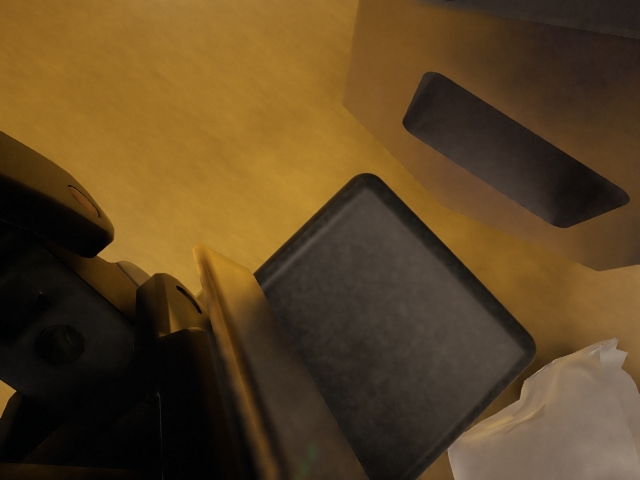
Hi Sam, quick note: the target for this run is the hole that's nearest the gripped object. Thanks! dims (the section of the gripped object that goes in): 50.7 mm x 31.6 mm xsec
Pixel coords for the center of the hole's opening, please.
(501, 157)

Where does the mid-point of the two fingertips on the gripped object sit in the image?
(262, 407)

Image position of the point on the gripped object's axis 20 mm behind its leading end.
(374, 319)

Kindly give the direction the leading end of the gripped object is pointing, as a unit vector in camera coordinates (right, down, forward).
[0.72, -0.70, 0.03]

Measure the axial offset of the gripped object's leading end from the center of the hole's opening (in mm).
30.3 mm

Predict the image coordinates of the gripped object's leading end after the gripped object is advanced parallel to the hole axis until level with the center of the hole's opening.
(509, 146)

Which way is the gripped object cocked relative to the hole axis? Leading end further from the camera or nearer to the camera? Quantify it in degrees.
nearer, 4.8°

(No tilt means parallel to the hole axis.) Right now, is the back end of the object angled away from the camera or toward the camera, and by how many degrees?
Away from the camera, 4.8 degrees

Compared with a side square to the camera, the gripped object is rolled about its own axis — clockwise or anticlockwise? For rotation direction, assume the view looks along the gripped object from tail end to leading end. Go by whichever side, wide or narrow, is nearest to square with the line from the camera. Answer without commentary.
clockwise

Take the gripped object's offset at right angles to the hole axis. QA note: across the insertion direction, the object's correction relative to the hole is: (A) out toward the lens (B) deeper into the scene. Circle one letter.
B

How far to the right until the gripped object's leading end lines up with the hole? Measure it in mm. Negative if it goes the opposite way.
0.0

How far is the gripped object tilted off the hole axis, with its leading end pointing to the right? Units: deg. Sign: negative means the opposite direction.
12.5

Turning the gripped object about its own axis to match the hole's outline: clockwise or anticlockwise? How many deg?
anticlockwise, 6.6°

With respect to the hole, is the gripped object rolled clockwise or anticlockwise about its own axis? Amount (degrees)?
clockwise, 6.6°
